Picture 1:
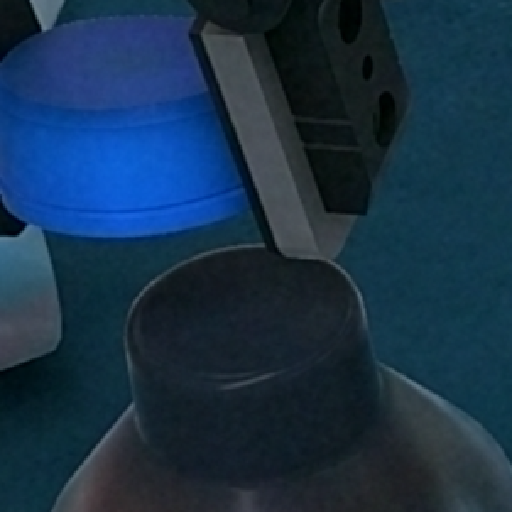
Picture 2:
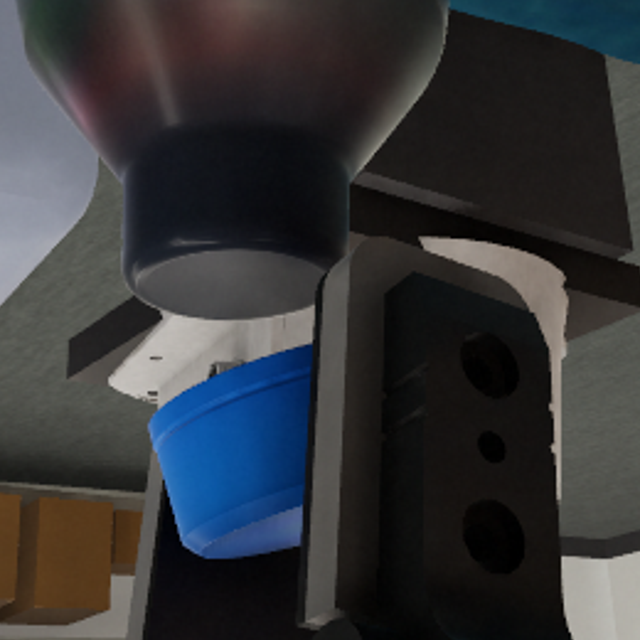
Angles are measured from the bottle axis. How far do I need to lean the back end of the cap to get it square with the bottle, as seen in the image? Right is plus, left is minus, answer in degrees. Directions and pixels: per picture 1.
-3°
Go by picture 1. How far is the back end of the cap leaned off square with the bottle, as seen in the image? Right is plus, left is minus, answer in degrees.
3°
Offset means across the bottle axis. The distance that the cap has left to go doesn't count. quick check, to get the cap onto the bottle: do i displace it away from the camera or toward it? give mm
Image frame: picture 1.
toward the camera, 7 mm
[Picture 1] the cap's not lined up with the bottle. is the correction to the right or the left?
to the right
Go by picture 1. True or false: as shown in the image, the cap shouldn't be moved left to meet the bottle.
True
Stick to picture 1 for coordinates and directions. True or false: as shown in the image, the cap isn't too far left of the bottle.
False
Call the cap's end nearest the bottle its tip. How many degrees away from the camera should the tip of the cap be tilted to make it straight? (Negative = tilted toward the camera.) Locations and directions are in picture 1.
13°
